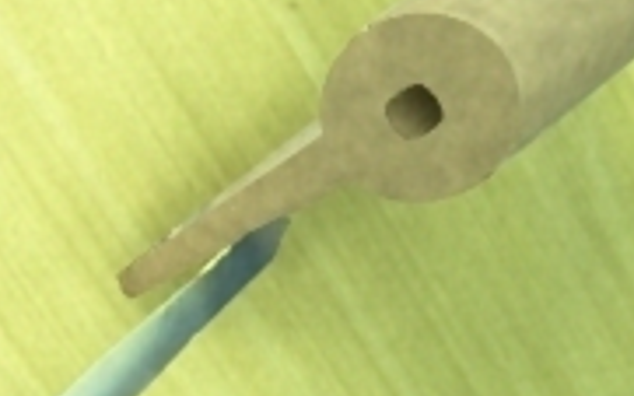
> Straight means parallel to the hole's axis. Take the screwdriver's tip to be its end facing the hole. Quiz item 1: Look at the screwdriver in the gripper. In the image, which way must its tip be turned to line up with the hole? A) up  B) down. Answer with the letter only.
B

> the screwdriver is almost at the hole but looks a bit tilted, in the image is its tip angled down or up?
its tip is angled up.
